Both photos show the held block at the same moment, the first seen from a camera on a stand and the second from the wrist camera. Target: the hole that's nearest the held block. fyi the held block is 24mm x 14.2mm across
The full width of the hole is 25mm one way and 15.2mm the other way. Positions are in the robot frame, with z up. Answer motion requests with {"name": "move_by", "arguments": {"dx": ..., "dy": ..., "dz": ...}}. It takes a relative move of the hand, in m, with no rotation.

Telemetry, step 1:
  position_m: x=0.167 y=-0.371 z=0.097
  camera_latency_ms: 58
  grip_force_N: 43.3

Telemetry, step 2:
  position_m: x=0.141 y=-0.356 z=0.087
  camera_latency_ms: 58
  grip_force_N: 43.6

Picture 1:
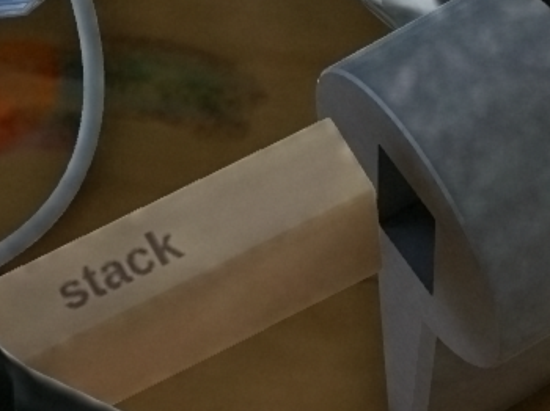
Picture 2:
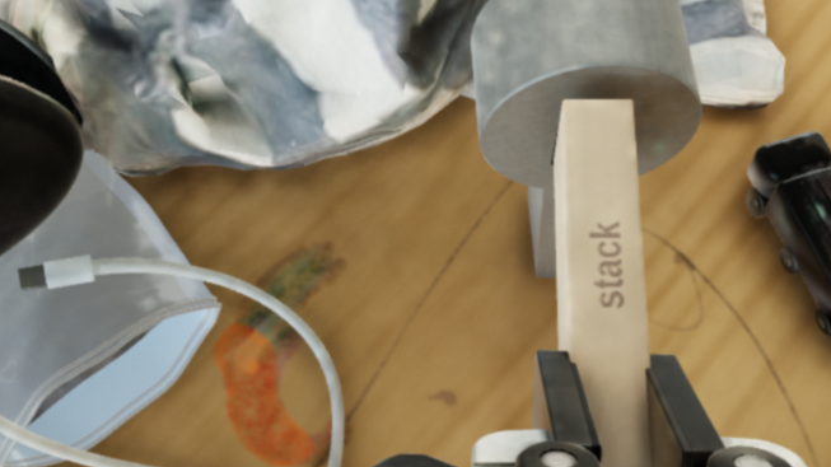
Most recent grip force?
43.6 N
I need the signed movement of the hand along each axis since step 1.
x=-0.026 y=0.015 z=-0.010
